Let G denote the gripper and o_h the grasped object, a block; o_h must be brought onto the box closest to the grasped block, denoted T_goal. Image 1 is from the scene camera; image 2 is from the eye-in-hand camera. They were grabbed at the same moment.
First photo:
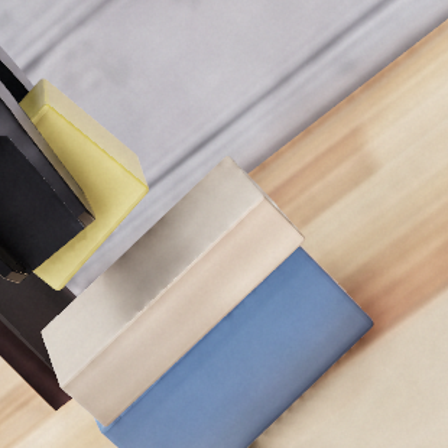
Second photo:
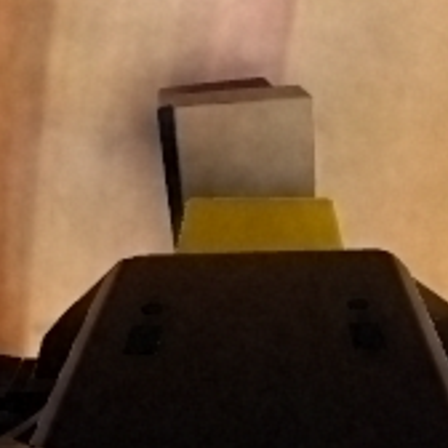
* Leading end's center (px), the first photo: x=100, y=222
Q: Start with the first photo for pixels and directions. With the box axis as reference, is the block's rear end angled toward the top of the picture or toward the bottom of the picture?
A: Down
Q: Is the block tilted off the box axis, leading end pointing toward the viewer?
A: Yes
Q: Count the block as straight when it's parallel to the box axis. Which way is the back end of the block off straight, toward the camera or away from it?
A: Away from the camera, by 8°.
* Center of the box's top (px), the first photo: x=146, y=266
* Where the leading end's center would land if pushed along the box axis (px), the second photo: x=251, y=238
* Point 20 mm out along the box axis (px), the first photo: x=85, y=207
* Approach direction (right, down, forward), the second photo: [-0.15, -0.40, 0.90]
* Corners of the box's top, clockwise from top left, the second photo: x=172, y=106, x=313, y=95, x=321, y=352, x=198, y=366
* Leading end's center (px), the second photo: x=260, y=265
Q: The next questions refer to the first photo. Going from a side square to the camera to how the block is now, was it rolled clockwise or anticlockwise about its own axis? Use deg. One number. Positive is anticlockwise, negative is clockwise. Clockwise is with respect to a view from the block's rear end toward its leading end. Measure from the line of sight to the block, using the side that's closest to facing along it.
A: -11
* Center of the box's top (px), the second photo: x=252, y=238
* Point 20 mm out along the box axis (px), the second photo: x=264, y=275
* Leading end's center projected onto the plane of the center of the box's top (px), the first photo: x=145, y=266
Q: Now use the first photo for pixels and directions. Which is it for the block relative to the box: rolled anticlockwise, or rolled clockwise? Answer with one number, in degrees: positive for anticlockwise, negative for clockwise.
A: -3
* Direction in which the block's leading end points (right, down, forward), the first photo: [0.75, 0.63, 0.20]
